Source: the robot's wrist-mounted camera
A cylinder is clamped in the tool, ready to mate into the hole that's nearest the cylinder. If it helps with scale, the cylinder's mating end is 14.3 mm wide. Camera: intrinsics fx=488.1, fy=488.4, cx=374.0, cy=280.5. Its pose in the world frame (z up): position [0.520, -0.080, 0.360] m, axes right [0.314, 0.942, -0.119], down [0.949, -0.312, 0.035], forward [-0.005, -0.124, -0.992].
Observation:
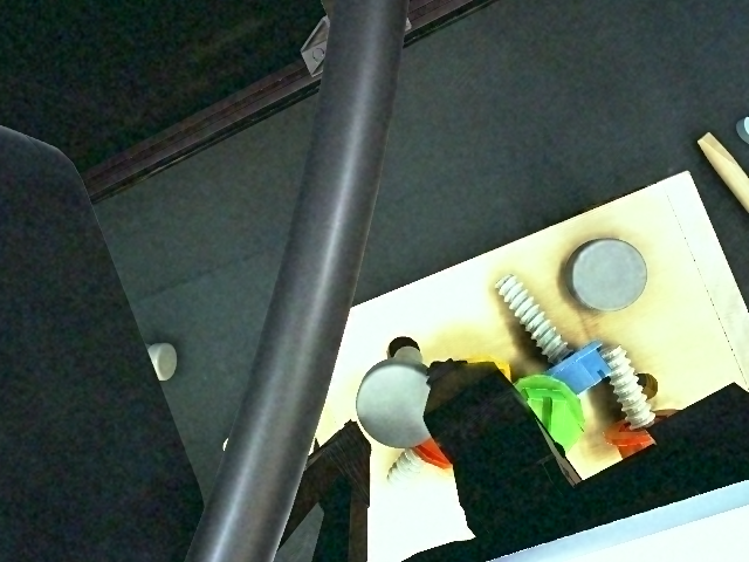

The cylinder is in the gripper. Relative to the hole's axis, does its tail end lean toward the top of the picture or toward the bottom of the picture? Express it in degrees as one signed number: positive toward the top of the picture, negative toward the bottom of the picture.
-7
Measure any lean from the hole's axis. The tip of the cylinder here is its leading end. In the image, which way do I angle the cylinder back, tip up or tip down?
Tip down
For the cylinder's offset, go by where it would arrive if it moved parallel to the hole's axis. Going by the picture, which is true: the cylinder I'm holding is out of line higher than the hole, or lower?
lower
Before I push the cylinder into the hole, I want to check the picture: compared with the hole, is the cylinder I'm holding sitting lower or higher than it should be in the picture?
lower
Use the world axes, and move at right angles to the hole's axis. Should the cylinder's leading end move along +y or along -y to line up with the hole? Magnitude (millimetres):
-y, 1.6 mm
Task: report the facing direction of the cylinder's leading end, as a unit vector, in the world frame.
[-0.12, 0.05, -0.99]
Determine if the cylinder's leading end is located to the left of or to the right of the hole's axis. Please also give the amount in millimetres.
Right, 2.6 mm
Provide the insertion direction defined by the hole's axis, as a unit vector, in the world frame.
[0.00, 0.00, -1.00]
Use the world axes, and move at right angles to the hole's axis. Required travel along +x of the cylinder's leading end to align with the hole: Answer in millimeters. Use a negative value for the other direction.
-3.4
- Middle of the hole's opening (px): [403, 353]
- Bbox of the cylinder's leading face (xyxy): [393, 345, 423, 374]
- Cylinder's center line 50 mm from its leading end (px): [399, 403]
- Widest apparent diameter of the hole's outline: 34 px
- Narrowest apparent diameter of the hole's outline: 33 px
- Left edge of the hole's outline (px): [386, 352]
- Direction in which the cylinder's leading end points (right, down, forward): [0.13, -0.16, 0.98]
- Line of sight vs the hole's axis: 11°
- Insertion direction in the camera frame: [0.12, -0.03, 0.99]
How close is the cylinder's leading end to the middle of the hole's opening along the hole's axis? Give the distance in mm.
Hard to tell from nearly end-on: about 0 to 16 mm. A look from the side would help.
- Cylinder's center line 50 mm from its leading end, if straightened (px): [401, 386]
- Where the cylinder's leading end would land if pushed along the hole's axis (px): [408, 358]
